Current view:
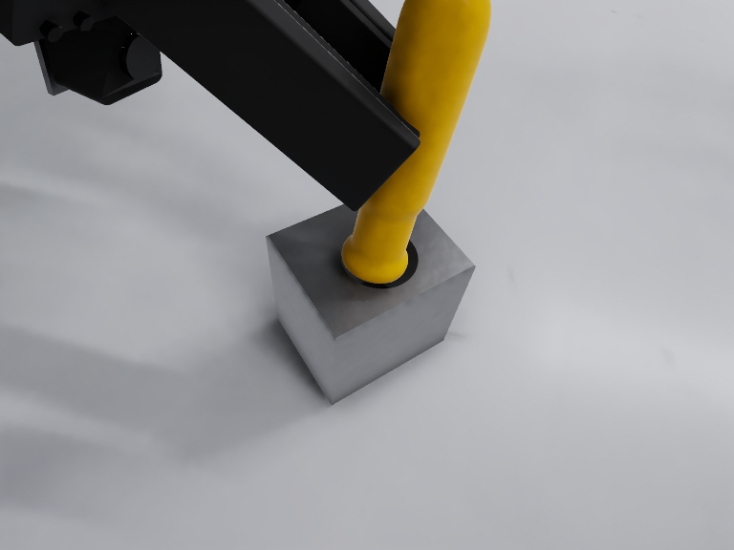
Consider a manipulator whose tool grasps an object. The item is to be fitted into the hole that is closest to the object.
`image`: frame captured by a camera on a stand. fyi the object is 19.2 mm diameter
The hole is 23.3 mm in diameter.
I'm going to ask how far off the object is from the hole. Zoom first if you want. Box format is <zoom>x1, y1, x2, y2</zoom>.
<zoom>190, 30, 580, 420</zoom>
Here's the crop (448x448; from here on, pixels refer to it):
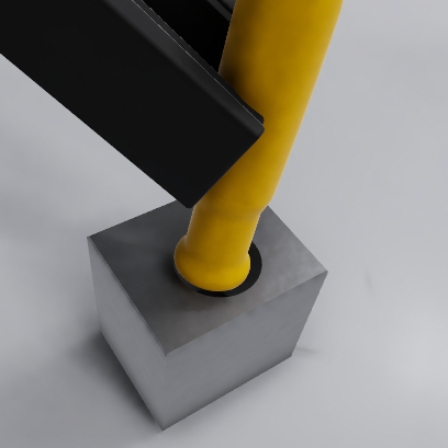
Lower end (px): (210, 265)
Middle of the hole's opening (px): (217, 260)
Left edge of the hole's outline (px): (173, 253)
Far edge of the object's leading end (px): (214, 240)
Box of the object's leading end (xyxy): [173, 239, 247, 294]
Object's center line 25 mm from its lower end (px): (233, 187)
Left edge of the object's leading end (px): (173, 257)
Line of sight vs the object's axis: 46°
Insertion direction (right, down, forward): [-0.08, 0.57, 0.82]
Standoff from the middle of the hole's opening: 2.4 mm
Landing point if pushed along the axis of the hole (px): (209, 271)
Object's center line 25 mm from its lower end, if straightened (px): (220, 197)
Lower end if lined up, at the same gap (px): (218, 254)
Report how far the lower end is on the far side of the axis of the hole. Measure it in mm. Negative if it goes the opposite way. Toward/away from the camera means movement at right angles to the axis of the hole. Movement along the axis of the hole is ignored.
-4.0
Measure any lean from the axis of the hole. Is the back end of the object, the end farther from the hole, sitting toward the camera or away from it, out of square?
Away from it
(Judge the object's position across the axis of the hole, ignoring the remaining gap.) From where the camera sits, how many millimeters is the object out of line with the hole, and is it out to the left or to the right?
1.6 mm, to the left
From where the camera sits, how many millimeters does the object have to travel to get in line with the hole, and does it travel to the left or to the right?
1.6 mm, to the right
